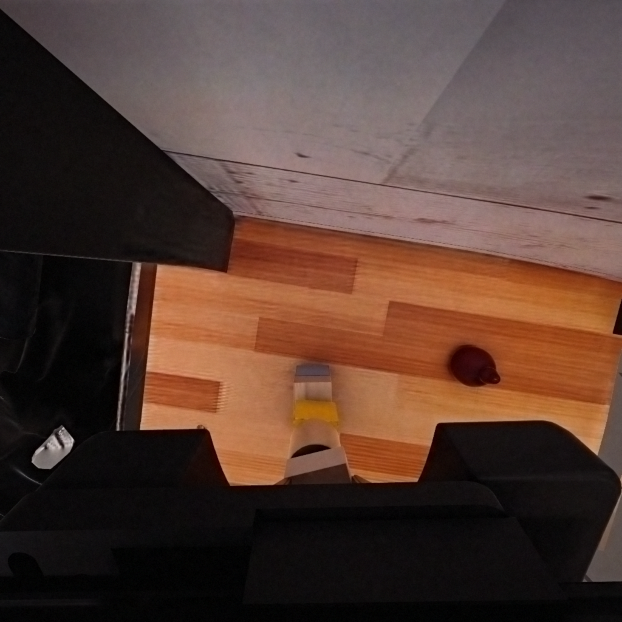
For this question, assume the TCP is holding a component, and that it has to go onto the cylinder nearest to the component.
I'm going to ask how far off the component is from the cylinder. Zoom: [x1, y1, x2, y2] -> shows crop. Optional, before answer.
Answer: [260, 420, 380, 540]
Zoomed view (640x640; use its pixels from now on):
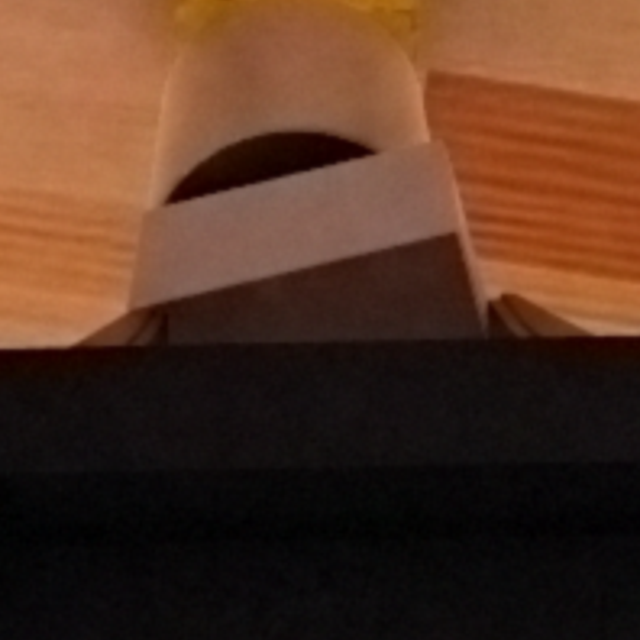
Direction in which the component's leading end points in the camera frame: [0.01, -0.11, 0.99]
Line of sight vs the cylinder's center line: 34°
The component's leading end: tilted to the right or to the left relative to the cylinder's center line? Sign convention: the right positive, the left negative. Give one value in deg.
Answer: 0
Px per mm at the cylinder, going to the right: 10.2
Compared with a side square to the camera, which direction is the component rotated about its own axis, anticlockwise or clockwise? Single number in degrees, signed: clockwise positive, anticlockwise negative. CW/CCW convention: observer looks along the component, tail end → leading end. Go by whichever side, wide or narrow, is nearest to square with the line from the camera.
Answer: -12
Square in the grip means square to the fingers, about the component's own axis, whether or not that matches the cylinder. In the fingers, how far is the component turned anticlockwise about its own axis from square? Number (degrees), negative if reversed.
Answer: 13
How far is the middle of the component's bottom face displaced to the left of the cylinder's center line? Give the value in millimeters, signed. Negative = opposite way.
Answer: -3.2
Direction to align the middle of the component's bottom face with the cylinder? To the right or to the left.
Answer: Left
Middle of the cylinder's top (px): (295, 274)
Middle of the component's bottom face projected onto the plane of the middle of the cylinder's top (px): (328, 278)
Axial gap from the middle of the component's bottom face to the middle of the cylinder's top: 5.1 mm
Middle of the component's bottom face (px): (329, 312)
